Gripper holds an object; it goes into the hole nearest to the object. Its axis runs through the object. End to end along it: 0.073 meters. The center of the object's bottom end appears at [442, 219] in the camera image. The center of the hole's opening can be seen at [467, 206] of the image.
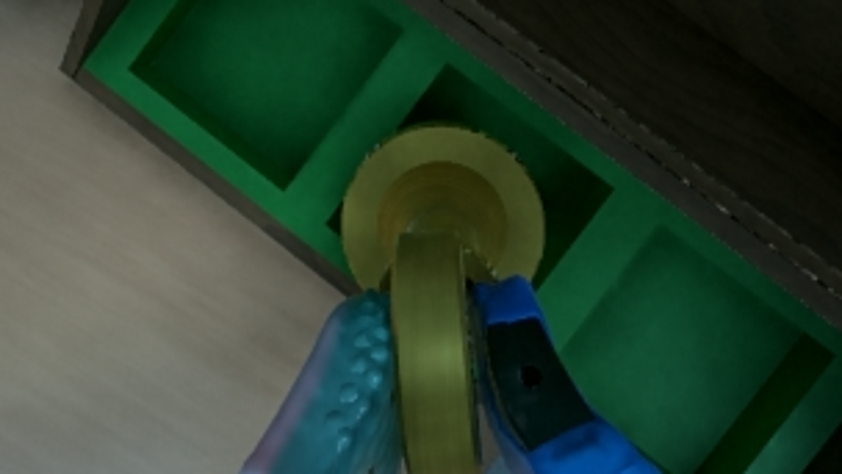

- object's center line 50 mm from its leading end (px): [438, 320]
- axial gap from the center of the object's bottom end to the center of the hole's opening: 3.7 mm
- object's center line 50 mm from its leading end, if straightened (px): [440, 327]
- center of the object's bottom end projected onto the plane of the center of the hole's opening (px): [442, 213]
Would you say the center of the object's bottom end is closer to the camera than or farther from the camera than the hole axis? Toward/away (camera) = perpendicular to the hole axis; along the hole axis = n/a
farther
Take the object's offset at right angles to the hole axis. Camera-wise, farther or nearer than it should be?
Farther
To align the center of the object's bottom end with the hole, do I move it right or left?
right
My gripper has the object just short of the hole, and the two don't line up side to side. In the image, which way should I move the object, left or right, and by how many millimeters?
Right, 5.4 mm
